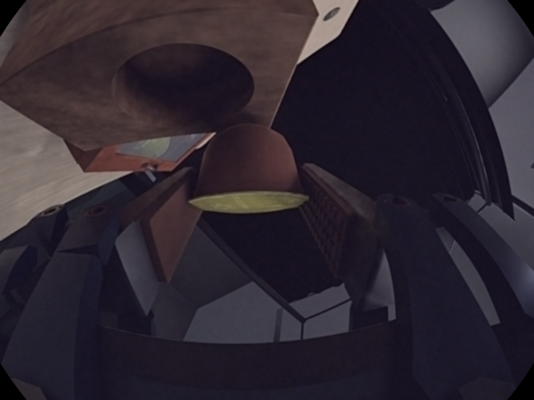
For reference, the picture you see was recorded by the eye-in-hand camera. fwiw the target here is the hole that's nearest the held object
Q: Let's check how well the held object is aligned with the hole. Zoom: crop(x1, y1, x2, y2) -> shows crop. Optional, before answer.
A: crop(40, 0, 370, 330)
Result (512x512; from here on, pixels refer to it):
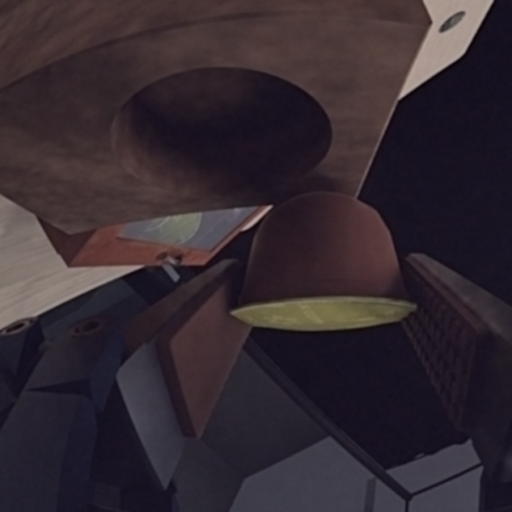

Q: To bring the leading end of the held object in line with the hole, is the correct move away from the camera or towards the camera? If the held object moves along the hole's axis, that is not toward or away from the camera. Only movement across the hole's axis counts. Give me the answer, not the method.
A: Towards

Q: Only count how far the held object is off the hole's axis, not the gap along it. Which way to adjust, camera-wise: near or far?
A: Near.

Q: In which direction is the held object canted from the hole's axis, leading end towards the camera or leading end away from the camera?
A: Away

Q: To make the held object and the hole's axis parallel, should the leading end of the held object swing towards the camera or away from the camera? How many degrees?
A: Towards, 3°
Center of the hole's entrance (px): [220, 148]
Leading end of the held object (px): [321, 206]
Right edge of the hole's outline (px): [331, 142]
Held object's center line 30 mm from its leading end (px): [323, 303]
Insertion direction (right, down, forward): [-0.10, -0.99, 0.09]
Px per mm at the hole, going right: 4.5
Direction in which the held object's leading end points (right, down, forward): [-0.04, -0.99, 0.15]
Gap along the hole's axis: 2 mm
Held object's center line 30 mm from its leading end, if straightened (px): [330, 304]
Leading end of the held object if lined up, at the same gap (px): [219, 155]
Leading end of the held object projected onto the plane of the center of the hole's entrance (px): [321, 200]
